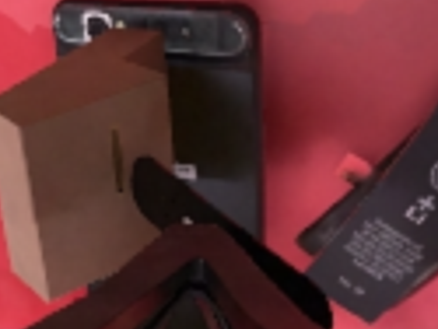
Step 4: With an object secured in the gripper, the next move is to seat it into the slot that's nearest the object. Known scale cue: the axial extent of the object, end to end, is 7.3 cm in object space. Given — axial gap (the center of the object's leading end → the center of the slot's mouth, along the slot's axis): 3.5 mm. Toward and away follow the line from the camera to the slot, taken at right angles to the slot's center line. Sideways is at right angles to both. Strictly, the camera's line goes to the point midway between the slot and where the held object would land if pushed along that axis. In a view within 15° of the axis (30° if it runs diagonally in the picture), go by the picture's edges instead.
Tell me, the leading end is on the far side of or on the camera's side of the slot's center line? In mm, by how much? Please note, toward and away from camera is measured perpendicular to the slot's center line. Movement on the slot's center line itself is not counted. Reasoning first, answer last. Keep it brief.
Leading end at (132, 173), slot at (117, 161)
Gap along the axis ≈ 3.5 mm
Pushed straight in, it lands at (125, 169)
Its miss has a component of 10.1 px away from the camera
Scale that way ≈ 2.79 px/mm
Offset = 10.1 / 2.79 = 3.6 mm
So: 3.6 mm to the far side
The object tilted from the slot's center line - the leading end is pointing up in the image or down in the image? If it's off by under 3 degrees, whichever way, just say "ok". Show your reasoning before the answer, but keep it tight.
Leading end at (132, 173)
20 mm back along its center line: (176, 210)
If it were straight, that would be at (182, 199)
The difference has a component of 12.8 px down in the image
At about 4.1 px/mm, that's 12.8 / 4.1 = 3.1 mm
Its back end leans asin(3.1 / 20) = 9° that way, so its leading end points up in the image
So: Up
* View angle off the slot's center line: 42 degrees
